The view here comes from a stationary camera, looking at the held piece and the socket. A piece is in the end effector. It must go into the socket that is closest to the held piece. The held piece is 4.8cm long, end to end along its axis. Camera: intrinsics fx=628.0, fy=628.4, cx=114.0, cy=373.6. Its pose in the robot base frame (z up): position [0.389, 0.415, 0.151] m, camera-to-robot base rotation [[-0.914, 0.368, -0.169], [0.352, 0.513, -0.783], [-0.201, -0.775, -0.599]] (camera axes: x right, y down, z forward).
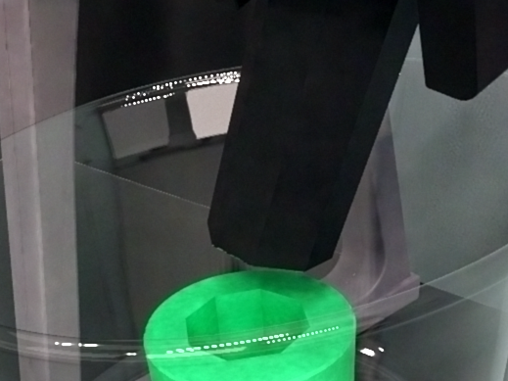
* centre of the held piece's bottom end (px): [267, 241]
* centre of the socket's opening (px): [245, 322]
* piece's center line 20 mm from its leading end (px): [302, 119]
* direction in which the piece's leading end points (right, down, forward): [-0.12, 0.78, 0.62]
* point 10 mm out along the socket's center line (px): [240, 273]
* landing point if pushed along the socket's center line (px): [271, 305]
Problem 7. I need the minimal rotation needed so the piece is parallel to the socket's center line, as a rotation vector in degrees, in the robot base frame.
[7, 17, 0]
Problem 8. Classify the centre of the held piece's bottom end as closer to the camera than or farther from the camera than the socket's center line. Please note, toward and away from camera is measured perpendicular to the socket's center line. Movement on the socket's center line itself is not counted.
farther
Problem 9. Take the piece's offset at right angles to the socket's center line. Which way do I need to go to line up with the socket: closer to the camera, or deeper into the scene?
Closer to the camera.
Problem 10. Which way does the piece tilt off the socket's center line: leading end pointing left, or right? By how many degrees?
18° left
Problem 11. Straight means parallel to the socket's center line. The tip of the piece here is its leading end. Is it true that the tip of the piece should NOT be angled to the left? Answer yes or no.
yes
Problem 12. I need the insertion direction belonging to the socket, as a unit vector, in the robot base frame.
[0.00, 0.00, -1.00]
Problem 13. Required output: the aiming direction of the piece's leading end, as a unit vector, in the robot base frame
[0.29, -0.12, -0.95]
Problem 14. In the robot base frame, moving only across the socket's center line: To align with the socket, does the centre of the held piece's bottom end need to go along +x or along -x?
+x
